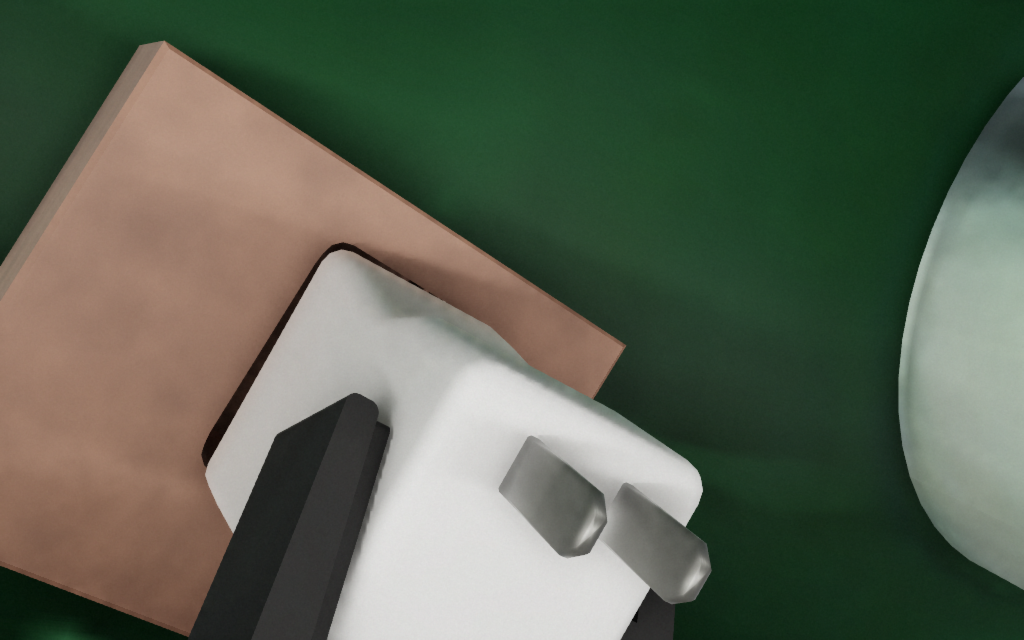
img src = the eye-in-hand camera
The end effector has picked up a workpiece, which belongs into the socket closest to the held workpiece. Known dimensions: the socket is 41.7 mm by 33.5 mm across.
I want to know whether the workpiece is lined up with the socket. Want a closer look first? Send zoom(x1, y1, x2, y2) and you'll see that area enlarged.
zoom(100, 40, 670, 610)
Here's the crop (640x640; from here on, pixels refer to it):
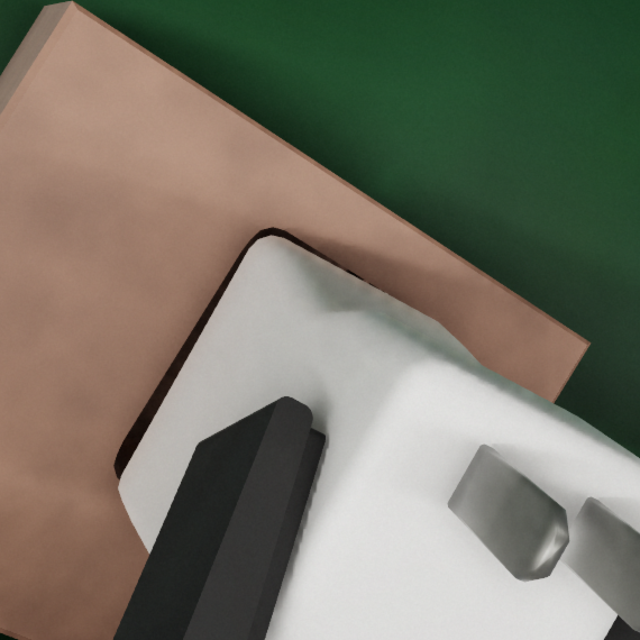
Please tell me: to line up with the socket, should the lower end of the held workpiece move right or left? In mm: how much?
Right, 1.3 mm
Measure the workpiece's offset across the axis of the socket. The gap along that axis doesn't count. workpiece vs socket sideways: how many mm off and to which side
1.3 mm, left
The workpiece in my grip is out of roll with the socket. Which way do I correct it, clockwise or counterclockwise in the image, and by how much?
Clockwise, by 3.0°.
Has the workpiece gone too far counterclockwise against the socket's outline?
Yes
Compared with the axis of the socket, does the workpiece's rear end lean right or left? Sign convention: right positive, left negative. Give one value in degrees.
-0.9
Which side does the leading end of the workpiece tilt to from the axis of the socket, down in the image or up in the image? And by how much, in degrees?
Up, 0.8°
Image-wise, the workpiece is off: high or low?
High
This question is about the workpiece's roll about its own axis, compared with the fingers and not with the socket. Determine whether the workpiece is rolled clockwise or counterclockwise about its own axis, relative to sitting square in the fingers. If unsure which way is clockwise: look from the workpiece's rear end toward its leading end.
Counterclockwise
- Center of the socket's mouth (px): (283, 399)
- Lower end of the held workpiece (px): (286, 407)
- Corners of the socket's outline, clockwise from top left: (262, 216), (447, 330), (301, 567), (102, 474)
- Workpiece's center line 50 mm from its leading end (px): (407, 562)
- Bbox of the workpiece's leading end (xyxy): [108, 225, 450, 573]
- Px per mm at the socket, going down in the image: 6.6
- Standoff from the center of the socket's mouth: 7.0 mm
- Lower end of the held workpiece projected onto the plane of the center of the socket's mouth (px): (274, 392)
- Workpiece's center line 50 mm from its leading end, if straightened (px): (414, 554)
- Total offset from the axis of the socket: 1.7 mm
